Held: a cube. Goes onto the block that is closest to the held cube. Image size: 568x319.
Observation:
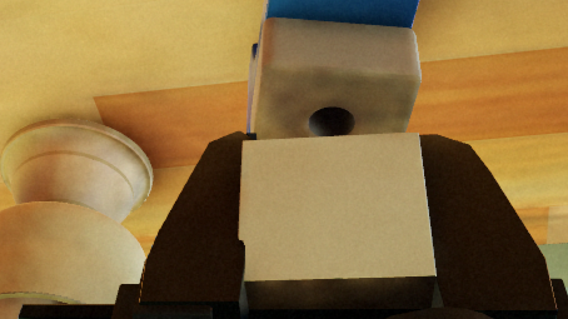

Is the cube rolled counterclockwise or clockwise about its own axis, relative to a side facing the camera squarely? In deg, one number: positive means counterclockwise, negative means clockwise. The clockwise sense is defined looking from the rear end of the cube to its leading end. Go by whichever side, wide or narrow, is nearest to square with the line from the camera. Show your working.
Across its leading end, its midline runs from (251, 193) to (417, 186)
Square to the camera, that would run from (251, 191) to (417, 187)
So it's rolled about 1° counterclockwise
=> 1

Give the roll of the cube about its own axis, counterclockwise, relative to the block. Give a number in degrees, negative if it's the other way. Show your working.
Across its leading end, its midline runs from (251, 193) to (417, 186)
Matched to the block, that would run from (251, 182) to (416, 196)
So it's rolled about 11° counterclockwise
=> 11

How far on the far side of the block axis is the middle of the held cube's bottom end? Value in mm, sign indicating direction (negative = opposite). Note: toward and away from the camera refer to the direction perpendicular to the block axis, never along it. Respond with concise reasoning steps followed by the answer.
Leading end at (333, 189), block at (331, 123)
Gap along the axis ≈ 20.3 mm
Pushed straight on, it lands at (329, 108)
Its miss has a component of 15.2 px towards the camera
Scale that way ≈ 3.54 px/mm
Offset = 15.2 / 3.54 = 4.3 mm
=> -4.3

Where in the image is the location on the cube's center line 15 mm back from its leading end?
(336, 258)

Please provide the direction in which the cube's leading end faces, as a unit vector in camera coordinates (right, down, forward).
[0.07, -0.72, 0.69]

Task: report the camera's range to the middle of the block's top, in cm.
19.3 cm
